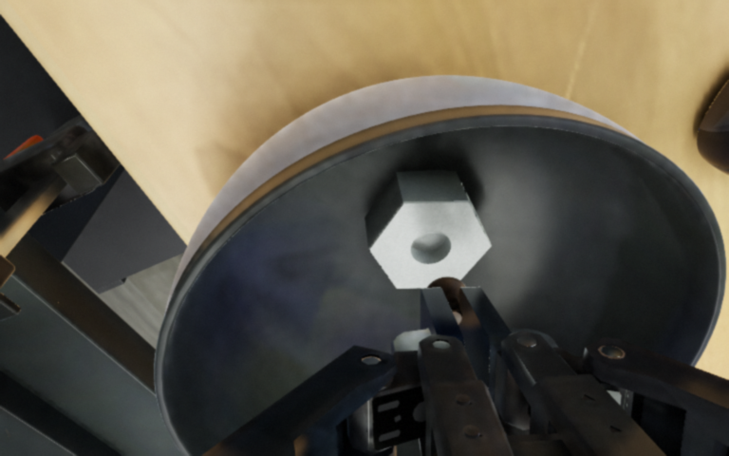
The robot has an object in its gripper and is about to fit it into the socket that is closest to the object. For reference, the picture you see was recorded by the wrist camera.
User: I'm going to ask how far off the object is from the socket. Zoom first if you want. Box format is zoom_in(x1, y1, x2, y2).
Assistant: zoom_in(380, 220, 500, 340)
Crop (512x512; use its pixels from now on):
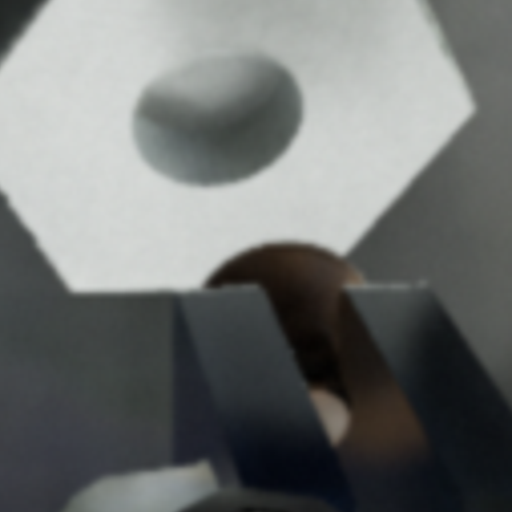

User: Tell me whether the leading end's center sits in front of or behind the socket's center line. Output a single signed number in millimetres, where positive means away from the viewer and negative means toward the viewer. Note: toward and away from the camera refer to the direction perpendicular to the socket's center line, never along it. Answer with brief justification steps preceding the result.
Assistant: Leading end at (279, 312), socket at (217, 118)
Gap along the axis ≈ 22.5 mm
Pushed straight in, it lands at (230, 146)
Its miss has a component of 30.3 px away from the viewer
Scale that way ≈ 8.41 px/mm
Offset = 30.3 / 8.41 = 3.6 mm
So: 3.6

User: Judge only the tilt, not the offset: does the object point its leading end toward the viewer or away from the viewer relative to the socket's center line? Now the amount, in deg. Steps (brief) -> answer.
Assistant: Leading end at (279, 312)
10 mm back along its center line: (300, 389)
If it were straight, that would be at (304, 398)
The difference has a component of 8.7 px toward the viewer
At about 8.78 px/mm, that's 8.7 / 8.78 = 1.0 mm
Its back end leans asin(1.0 / 10) = 6° that way, so its leading end points away from the viewer
So: Away, 6°

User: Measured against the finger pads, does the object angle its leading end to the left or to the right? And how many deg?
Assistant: 0°
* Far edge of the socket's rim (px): (235, 182)
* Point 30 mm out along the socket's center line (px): (282, 346)
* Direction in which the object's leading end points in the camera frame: [-0.02, -0.50, 0.87]
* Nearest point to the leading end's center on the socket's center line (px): (264, 284)
